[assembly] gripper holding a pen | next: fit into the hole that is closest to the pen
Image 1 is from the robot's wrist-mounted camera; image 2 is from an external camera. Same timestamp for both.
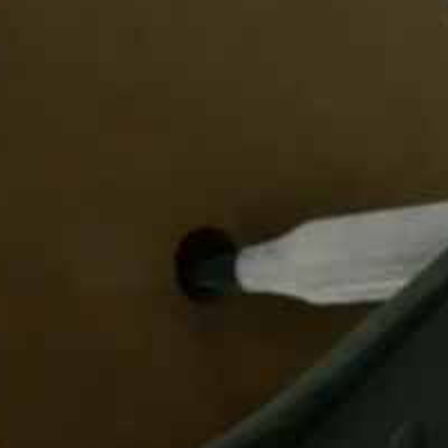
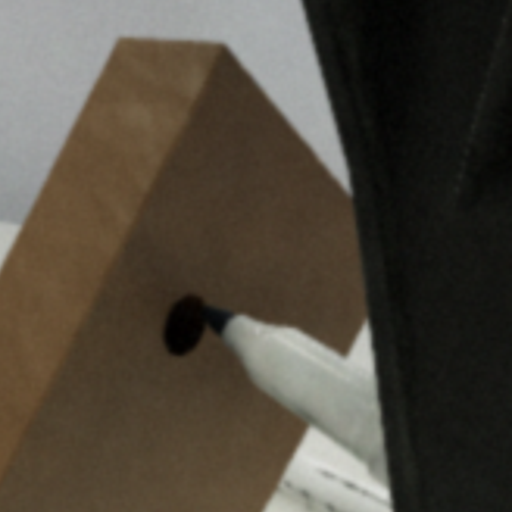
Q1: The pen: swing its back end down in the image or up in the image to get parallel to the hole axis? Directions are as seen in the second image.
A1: up
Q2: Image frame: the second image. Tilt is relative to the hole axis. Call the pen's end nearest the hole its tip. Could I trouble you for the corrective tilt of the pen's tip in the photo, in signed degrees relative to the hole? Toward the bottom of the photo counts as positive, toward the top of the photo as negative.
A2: +12°
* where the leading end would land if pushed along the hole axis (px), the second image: (196, 307)
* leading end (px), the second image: (203, 309)
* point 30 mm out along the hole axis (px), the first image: (411, 246)
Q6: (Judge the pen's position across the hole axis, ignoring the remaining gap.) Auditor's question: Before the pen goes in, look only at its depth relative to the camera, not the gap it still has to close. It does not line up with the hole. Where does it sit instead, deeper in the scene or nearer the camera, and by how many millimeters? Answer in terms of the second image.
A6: Deeper in the scene, 1.0 mm
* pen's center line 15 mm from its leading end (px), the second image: (277, 358)
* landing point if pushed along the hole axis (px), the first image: (187, 276)
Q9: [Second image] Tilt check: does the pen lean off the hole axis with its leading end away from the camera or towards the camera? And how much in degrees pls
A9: 8° away
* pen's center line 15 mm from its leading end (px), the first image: (316, 262)
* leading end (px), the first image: (193, 275)
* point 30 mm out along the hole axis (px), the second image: (390, 389)
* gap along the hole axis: 1.1 mm
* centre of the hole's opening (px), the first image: (208, 266)
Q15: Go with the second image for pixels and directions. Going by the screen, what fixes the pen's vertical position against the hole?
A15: Bring it lower
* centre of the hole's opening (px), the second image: (185, 325)
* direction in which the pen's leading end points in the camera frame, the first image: [-0.89, 0.10, 0.45]
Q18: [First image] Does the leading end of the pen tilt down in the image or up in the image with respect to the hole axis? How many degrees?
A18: 1° down
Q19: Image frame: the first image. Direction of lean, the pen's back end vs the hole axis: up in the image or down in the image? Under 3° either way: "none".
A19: none
